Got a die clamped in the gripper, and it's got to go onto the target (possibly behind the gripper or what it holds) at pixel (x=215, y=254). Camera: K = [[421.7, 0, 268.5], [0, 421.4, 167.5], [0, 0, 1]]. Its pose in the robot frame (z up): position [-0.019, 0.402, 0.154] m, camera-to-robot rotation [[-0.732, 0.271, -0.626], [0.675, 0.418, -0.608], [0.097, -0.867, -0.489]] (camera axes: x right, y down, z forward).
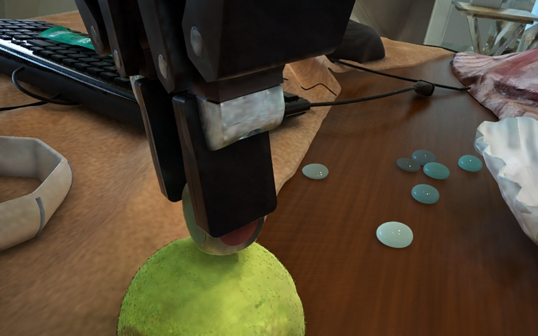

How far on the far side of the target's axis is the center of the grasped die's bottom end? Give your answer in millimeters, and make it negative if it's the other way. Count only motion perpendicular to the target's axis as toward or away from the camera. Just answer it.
0.2
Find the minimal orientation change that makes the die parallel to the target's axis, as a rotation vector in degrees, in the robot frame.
[-11, -1, 0]
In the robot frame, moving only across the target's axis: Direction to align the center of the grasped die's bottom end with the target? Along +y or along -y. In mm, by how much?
-y, 1.3 mm
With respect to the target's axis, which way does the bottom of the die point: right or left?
Right
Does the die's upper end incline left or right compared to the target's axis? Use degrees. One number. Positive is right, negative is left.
-7
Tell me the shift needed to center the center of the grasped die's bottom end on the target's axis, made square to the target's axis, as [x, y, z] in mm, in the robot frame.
[1.9, -1.3, 0.0]
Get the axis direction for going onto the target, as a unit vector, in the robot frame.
[0.00, 0.00, -1.00]
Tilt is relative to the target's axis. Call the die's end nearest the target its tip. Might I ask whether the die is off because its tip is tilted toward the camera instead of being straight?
Yes
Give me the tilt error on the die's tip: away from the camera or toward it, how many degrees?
Toward the camera, 8°
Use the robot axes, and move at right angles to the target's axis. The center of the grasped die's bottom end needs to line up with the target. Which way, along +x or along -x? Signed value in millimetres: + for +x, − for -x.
1.9
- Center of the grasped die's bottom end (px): [223, 237]
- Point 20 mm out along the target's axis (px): [217, 201]
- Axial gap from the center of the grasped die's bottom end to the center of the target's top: 6.5 mm
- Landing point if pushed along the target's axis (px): [222, 254]
